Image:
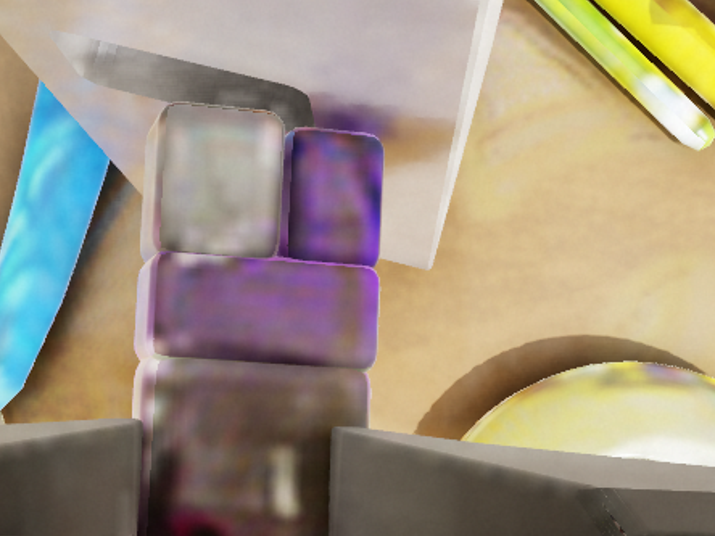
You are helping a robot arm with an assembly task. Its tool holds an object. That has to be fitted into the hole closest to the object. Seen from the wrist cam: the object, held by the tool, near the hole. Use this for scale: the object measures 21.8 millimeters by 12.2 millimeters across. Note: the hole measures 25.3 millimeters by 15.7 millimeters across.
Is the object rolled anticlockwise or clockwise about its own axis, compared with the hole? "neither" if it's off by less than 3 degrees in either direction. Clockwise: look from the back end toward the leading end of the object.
clockwise
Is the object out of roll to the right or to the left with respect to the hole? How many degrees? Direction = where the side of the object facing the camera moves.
right, 19 degrees
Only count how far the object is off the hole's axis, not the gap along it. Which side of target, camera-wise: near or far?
Near.
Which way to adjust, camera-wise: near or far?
Far.
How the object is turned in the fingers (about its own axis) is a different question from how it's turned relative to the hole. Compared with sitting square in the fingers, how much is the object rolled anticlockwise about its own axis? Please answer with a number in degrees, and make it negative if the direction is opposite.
-11
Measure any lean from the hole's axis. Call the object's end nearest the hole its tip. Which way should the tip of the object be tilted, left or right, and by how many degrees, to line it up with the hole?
Right, 13 degrees
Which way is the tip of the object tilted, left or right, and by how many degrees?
Left, 13 degrees
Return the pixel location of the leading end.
(262, 121)
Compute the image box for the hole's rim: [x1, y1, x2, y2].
[42, 26, 317, 138]
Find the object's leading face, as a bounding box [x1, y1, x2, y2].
[150, 96, 375, 142]
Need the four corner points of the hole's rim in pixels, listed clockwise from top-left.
(42, 26), (307, 89), (317, 138), (84, 81)
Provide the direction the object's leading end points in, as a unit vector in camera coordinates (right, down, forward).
[0.05, -1.00, 0.06]
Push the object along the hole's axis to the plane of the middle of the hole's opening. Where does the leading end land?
(266, 106)
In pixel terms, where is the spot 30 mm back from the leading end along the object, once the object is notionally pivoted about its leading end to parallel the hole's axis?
(176, 422)
